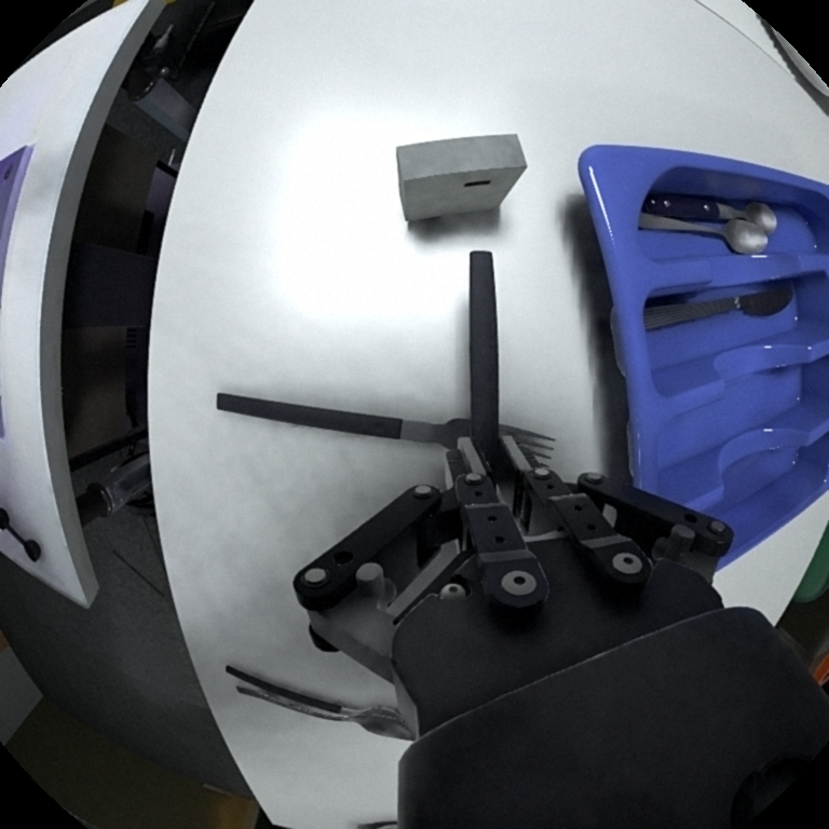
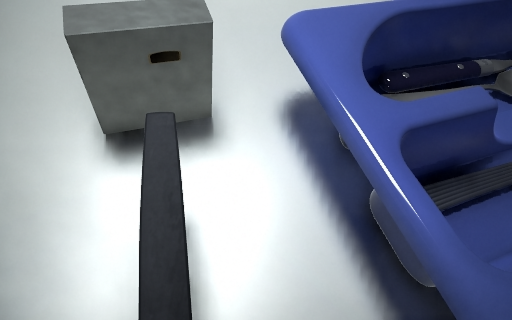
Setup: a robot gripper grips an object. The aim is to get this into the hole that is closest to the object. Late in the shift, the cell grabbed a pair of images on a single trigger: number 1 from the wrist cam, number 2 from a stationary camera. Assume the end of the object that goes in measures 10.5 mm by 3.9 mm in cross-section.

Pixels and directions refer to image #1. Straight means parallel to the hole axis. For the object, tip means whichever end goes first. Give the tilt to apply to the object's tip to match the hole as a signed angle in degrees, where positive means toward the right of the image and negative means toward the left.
-9.8°
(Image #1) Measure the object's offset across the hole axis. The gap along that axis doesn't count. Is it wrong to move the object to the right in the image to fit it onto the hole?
No
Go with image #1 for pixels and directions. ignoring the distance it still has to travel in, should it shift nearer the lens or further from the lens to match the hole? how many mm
further from the lens, 5 mm
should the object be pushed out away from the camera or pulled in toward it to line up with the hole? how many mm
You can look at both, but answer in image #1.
pushed out away from the camera, 5 mm
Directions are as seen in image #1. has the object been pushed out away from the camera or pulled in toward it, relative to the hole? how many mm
pulled in toward the camera, 5 mm
